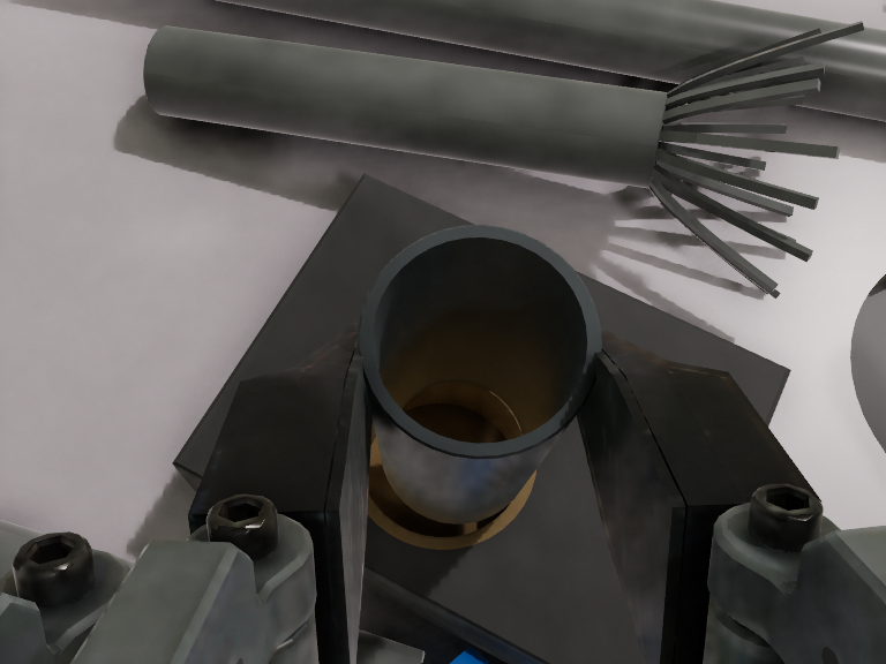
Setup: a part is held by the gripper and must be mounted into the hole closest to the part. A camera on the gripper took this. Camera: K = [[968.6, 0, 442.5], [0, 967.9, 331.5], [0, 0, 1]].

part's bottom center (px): (456, 446)
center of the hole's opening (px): (442, 454)
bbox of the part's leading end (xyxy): [380, 373, 532, 523]
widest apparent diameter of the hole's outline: 166 px
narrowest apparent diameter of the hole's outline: 159 px
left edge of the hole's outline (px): (359, 446)
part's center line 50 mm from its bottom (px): (470, 383)
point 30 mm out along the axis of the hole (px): (446, 402)
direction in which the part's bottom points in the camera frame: [-0.02, 0.29, 0.96]
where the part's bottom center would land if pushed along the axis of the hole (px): (455, 456)

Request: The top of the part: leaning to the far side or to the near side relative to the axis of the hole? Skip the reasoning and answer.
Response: near side

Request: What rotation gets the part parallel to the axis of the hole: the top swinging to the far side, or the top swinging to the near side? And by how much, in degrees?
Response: far side, 7 degrees

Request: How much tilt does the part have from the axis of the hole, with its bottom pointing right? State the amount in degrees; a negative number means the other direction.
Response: -1

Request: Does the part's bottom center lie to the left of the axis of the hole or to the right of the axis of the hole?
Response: right

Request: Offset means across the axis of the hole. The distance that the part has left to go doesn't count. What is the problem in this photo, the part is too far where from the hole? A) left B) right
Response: B
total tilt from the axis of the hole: 7 degrees
